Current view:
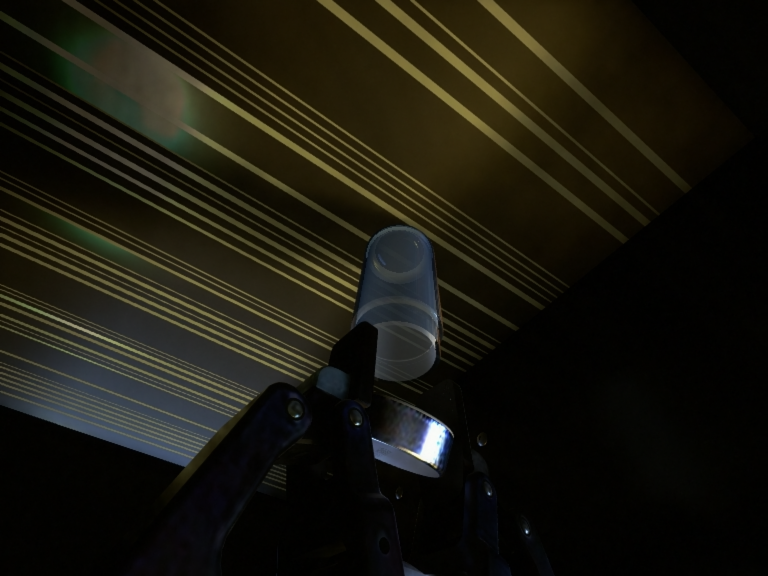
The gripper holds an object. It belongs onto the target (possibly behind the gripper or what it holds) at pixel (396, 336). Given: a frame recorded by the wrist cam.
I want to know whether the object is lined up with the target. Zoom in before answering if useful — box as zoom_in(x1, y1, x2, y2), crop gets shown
zoom_in(250, 240, 520, 510)
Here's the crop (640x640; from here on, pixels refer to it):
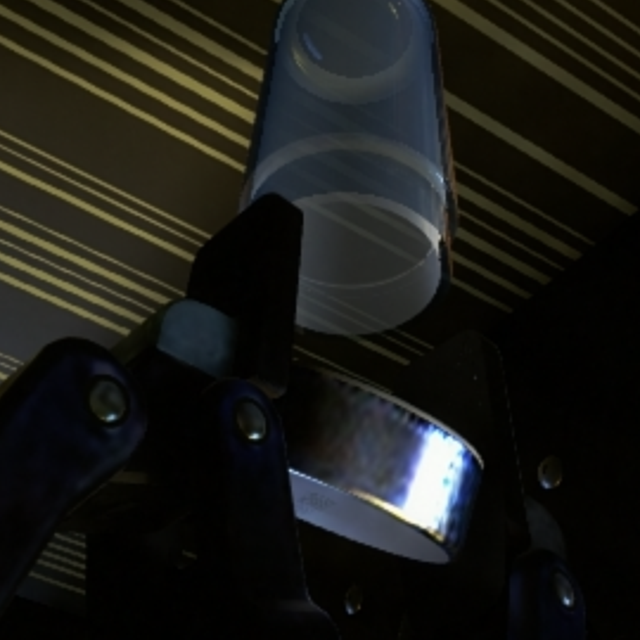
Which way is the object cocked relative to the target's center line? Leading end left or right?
Right
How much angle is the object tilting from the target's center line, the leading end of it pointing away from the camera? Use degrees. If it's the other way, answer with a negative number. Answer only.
-21
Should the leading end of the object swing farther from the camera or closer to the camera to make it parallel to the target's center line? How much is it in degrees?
Farther, 21°
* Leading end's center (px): (343, 415)
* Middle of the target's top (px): (347, 228)
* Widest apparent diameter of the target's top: 214 px
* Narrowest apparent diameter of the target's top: 156 px
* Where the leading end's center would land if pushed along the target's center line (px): (349, 228)
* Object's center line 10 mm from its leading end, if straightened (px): (341, 475)
